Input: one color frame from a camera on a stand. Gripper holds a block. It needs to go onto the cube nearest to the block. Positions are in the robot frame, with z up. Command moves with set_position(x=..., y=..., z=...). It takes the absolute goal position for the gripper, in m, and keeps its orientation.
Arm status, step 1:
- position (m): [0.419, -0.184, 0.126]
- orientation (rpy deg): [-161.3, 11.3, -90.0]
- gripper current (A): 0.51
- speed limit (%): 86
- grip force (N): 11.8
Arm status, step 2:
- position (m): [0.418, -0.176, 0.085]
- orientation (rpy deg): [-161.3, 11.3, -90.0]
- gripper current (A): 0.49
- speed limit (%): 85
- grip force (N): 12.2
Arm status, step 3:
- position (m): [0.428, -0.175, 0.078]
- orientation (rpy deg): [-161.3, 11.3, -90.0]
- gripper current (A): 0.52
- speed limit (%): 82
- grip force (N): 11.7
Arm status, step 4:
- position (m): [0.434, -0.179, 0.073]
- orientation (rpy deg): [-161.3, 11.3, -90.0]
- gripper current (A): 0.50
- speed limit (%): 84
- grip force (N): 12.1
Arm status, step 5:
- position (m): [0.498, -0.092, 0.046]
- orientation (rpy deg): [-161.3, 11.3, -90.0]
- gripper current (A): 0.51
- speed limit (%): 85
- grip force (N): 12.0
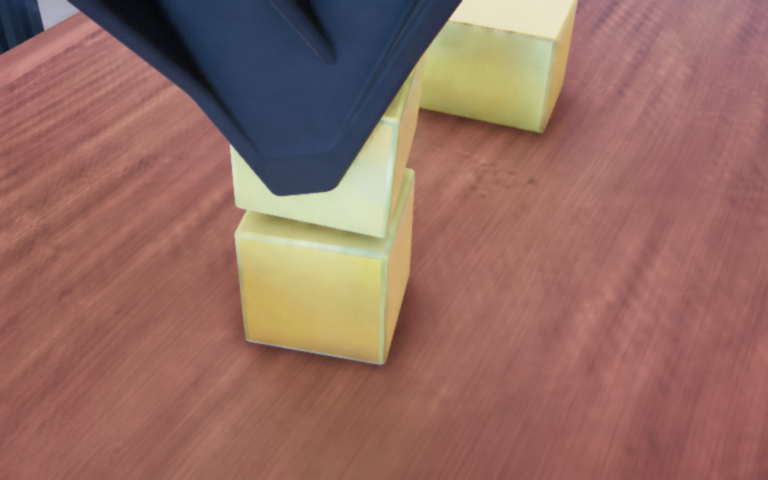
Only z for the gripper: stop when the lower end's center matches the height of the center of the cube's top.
set_position(x=0.498, y=-0.092, z=0.040)

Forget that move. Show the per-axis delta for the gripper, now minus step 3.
[0.070, 0.083, -0.032]
